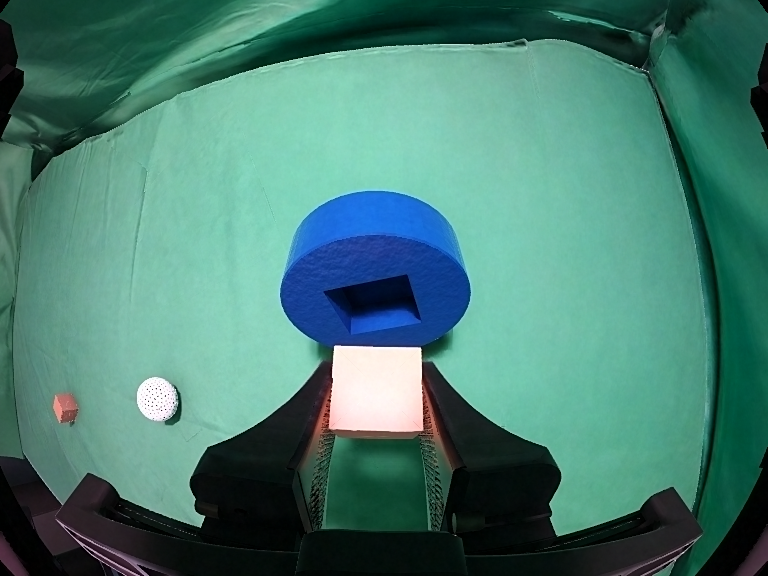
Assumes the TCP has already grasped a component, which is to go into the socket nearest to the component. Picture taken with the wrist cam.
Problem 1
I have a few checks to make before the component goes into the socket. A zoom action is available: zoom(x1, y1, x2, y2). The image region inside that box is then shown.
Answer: zoom(210, 190, 500, 480)
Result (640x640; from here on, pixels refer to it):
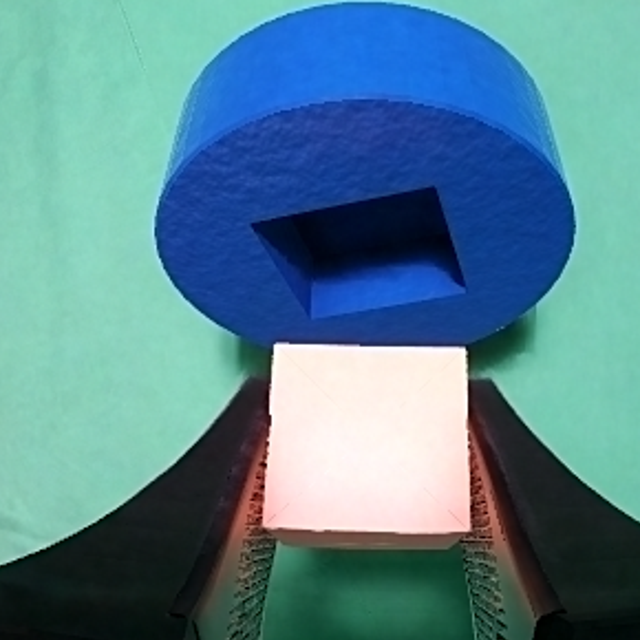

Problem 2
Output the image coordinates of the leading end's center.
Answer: (369, 375)

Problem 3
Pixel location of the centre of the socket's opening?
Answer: (365, 260)

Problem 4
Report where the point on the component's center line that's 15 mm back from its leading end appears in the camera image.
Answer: (367, 457)

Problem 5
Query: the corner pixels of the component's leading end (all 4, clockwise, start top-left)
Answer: (273, 342), (466, 346), (446, 400), (291, 397)

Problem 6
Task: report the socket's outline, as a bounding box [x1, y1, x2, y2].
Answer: [249, 185, 467, 319]

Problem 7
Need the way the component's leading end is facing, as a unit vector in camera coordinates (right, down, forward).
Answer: [0.01, -0.85, 0.52]

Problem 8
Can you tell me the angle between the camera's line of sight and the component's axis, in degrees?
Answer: 71

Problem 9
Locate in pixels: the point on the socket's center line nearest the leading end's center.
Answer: (367, 383)

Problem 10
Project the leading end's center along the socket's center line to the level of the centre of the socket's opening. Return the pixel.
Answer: (367, 250)

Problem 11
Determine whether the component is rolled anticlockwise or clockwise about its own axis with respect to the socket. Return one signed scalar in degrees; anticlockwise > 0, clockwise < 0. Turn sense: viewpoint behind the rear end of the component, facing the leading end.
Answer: -16

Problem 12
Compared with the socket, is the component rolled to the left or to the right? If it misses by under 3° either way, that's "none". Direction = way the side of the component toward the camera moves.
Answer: Right

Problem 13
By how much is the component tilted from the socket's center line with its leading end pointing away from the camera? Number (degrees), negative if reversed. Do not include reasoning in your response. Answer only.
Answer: -9

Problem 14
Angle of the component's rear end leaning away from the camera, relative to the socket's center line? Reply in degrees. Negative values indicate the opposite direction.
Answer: +9

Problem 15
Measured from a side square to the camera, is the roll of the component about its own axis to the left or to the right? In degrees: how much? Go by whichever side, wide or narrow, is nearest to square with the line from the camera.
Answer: 0°

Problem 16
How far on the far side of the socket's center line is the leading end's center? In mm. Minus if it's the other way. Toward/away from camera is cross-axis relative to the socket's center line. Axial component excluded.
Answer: -3.2

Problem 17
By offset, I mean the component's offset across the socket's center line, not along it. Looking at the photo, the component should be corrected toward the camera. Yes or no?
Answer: No

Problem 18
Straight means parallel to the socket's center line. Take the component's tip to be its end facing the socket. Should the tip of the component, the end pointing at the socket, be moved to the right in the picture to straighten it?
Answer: No

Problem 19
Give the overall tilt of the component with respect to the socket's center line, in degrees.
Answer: 10
